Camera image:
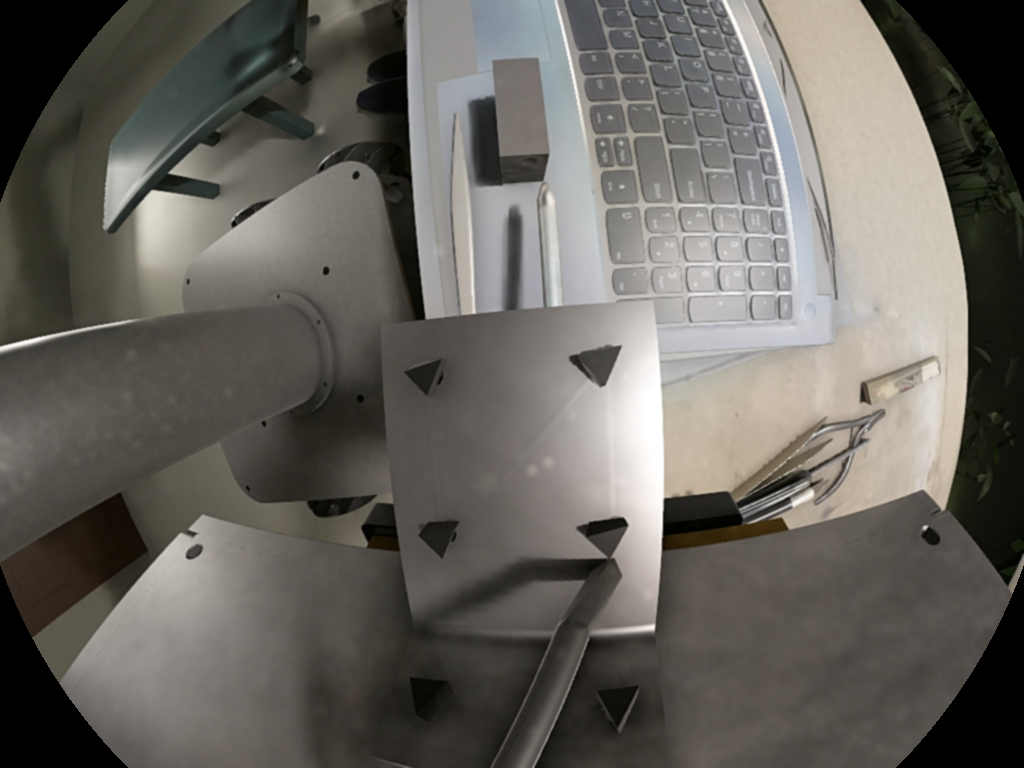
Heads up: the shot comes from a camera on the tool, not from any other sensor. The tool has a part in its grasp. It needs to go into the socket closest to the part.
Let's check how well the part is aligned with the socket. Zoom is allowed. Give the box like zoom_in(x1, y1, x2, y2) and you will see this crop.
zoom_in(480, 90, 630, 240)
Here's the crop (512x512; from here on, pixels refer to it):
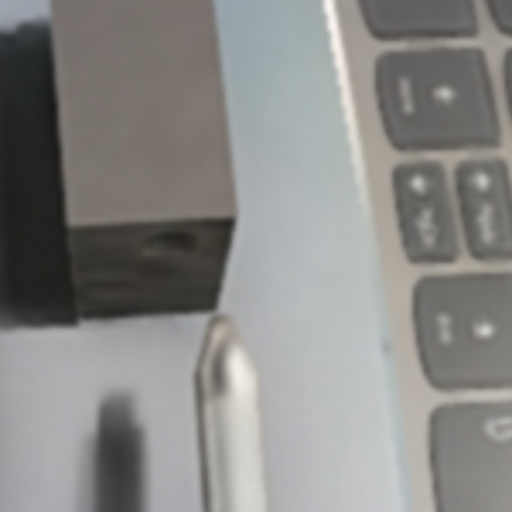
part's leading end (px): (220, 313)
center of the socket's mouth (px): (169, 244)
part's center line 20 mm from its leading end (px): (232, 459)
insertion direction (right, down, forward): [-0.07, -0.97, -0.21]
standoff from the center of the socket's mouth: 11.8 mm
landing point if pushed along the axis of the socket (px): (212, 226)
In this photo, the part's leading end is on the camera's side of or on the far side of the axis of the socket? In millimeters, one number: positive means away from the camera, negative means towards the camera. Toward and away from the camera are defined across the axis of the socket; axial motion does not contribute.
-5.2
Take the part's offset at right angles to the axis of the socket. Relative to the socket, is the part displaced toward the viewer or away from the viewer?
Toward the viewer
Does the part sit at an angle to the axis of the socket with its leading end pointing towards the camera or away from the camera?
away
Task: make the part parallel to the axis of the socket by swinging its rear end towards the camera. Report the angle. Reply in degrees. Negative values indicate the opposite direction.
-11.1
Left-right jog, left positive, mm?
5.6 mm
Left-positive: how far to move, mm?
5.6 mm
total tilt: 11.1°
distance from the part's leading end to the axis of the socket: 7.6 mm
